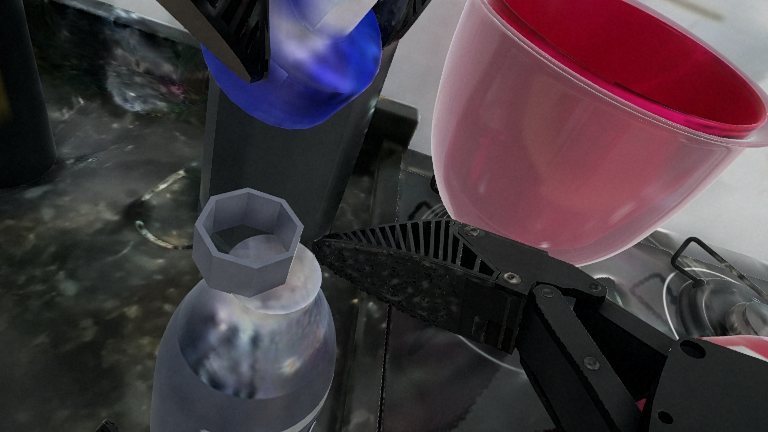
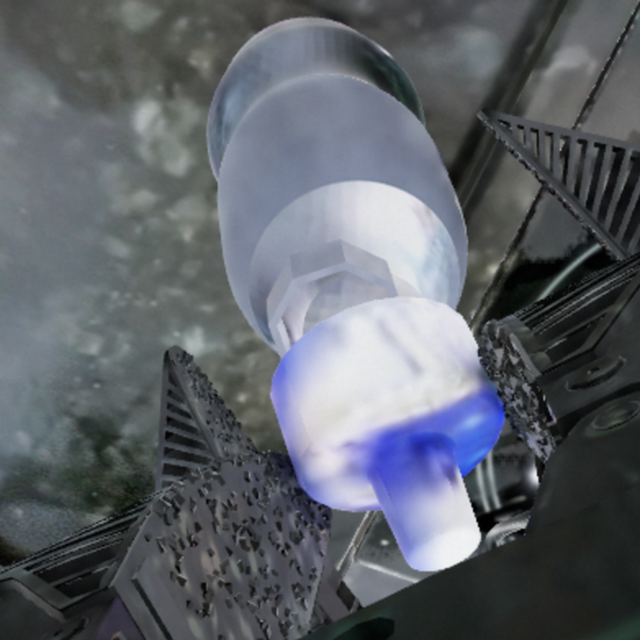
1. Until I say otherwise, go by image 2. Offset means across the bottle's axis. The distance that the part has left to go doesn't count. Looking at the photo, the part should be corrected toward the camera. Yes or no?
No
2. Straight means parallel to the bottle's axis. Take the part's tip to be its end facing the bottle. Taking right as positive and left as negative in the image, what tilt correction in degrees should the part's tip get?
7°
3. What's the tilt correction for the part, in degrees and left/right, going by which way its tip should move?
7° right
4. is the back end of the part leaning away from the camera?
yes
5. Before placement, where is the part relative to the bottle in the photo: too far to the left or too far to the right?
It's too far to the right.
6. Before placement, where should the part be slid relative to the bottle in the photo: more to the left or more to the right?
It should be slid more to the left.
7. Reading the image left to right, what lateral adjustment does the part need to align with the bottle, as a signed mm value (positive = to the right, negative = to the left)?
-3 mm
